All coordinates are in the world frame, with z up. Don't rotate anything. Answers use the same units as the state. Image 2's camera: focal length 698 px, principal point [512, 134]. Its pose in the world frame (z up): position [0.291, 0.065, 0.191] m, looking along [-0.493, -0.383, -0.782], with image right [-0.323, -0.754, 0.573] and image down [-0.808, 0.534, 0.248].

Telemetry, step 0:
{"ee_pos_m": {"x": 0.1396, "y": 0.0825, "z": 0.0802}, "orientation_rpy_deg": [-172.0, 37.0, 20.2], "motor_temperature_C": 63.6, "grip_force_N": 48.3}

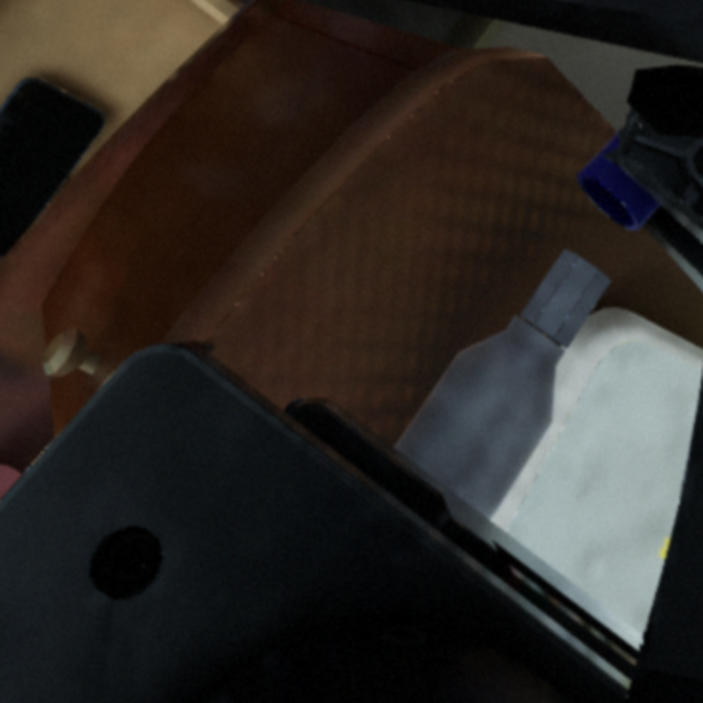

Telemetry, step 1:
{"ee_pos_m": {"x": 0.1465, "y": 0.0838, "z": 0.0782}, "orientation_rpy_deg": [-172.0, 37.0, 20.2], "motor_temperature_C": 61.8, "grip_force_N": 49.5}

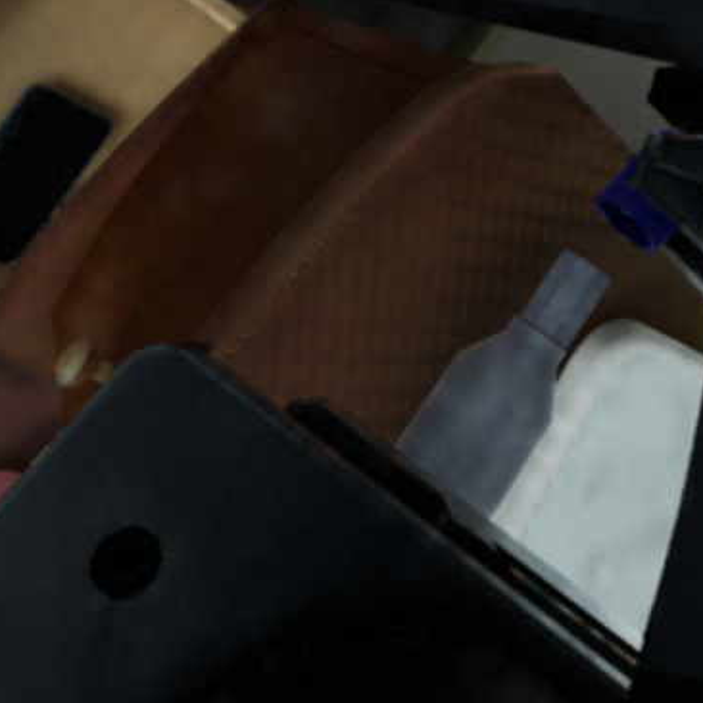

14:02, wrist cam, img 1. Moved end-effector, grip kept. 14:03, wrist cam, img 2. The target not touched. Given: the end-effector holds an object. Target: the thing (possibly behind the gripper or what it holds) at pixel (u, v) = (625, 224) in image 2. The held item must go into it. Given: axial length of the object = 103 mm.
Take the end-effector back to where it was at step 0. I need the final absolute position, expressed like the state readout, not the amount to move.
{"x": 0.1396, "y": 0.0825, "z": 0.0802}
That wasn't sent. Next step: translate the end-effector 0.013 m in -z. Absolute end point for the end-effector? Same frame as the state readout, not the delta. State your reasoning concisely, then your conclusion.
Now at {"x": 0.1465, "y": 0.0838, "z": 0.0782}
Move by {"x": 0.0000, "y": 0.0000, "z": -0.0130}
x: 0.1465 + 0.0000 = 0.1465
y: 0.0838 + 0.0000 = 0.0838
z: 0.0782 - 0.0130 = 0.0652
Answer: {"x": 0.1465, "y": 0.0838, "z": 0.0652}
